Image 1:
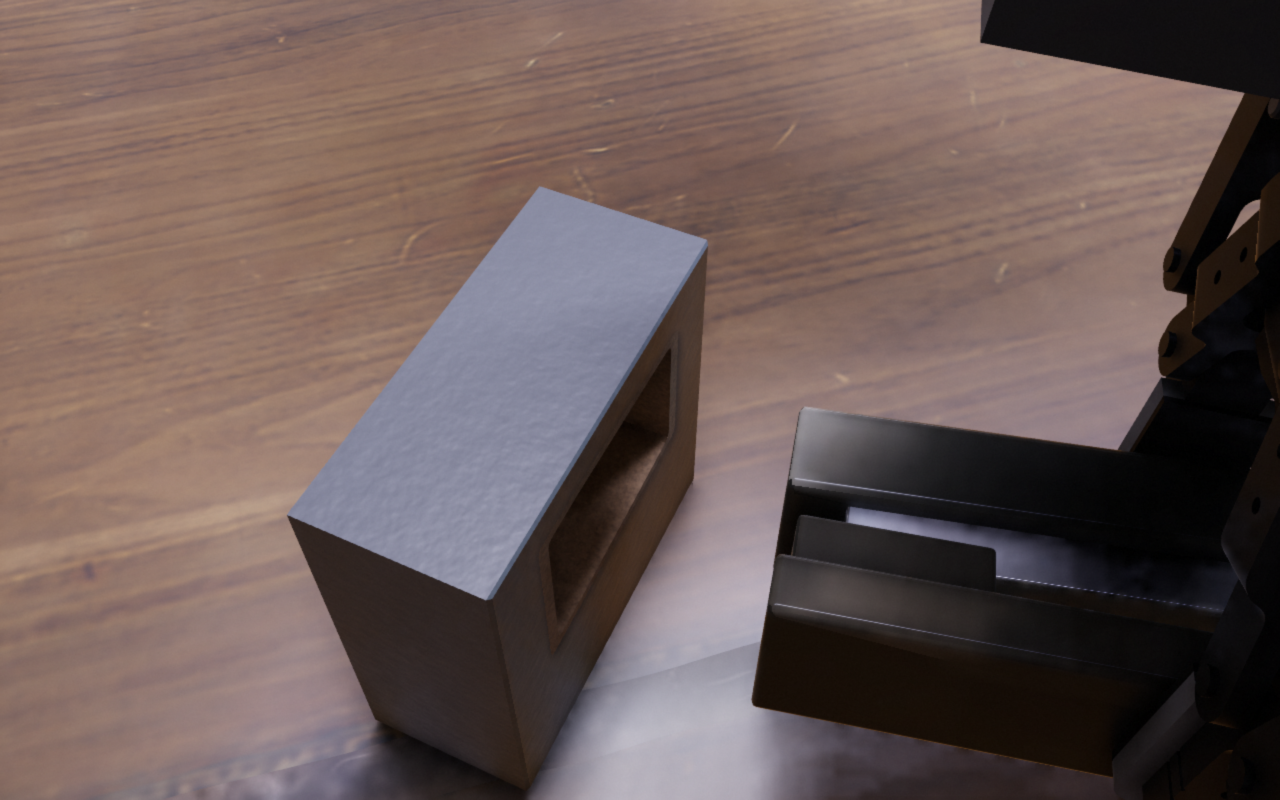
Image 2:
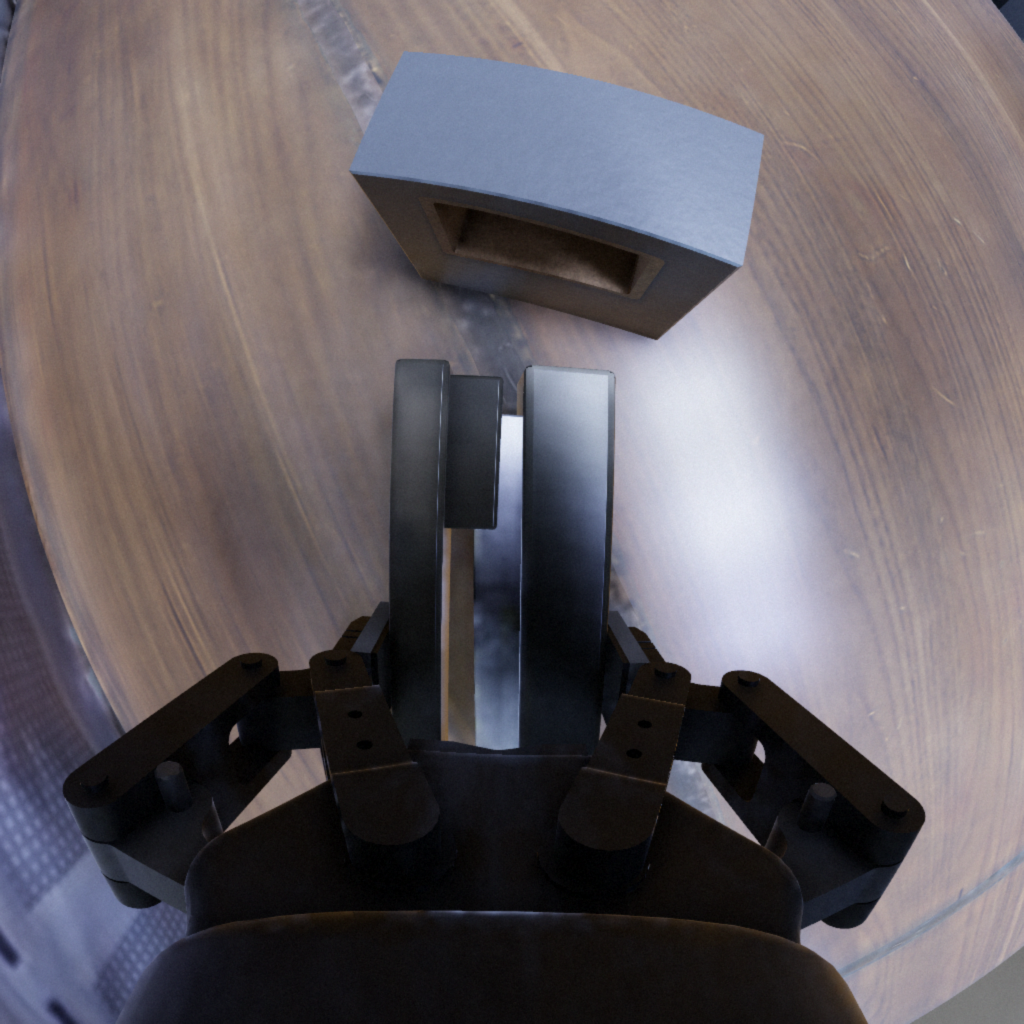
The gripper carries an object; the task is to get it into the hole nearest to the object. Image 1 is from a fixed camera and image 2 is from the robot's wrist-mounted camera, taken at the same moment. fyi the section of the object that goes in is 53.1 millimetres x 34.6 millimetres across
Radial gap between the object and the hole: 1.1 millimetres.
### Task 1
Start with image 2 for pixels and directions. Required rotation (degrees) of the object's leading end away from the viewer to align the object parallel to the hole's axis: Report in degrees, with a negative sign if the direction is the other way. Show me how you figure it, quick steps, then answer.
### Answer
If it were straight, the object would be seen about 83° from end-on
It's seen about 82° from end-on
Its tail end leans 83 - 82 = 1° toward the viewer, so its leading end points away from the viewer
So: -1
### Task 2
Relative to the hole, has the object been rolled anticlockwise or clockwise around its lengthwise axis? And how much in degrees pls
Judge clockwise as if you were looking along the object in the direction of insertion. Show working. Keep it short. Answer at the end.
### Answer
Across its leading end, its midline runs from (405, 368) to (603, 378)
Matched to the hole, that would run from (407, 369) to (605, 377)
So it's rolled about 5° clockwise
So: clockwise, 5°
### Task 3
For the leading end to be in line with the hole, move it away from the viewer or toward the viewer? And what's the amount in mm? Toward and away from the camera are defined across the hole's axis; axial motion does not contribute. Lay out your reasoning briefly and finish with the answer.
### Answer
Image 2: leading end at (505, 371), hole at (540, 251)
Image 1: leading end at (776, 548), hole at (615, 486)
Let g be the gap along the axis, d the offset away from image 2's camera, and s the offset to the right in image 2
s ≈ -0.1 mm
In image 2 it looks 33.0 mm out along the axis: 0.93 g + 0.36 d = 33.0
In image 1 it looks -0.2 mm across the axis (down is positive): 0.59 d - 0.81 s = -0.2
Solving: g = 35.7 mm, d = -0.5 mm
So: away, 0.5 mm
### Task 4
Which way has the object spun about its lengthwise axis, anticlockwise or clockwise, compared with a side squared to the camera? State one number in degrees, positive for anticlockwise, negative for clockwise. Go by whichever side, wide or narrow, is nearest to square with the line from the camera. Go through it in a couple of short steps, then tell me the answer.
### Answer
Across its leading end, its midline runs from (405, 368) to (603, 378)
Square to the camera, that would run from (406, 368) to (604, 377)
So it's rolled about 2° clockwise
So: -2
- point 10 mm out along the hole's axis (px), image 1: (659, 504)
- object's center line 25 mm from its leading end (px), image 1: (903, 571)
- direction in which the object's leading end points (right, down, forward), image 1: [-0.98, -0.16, 0.13]
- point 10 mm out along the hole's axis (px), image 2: (531, 283)
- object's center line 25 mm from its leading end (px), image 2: (500, 466)
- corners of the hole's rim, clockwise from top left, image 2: (432, 201), (652, 255), (627, 297), (453, 252)
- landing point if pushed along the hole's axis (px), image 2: (540, 250)
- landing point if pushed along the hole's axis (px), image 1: (615, 485)
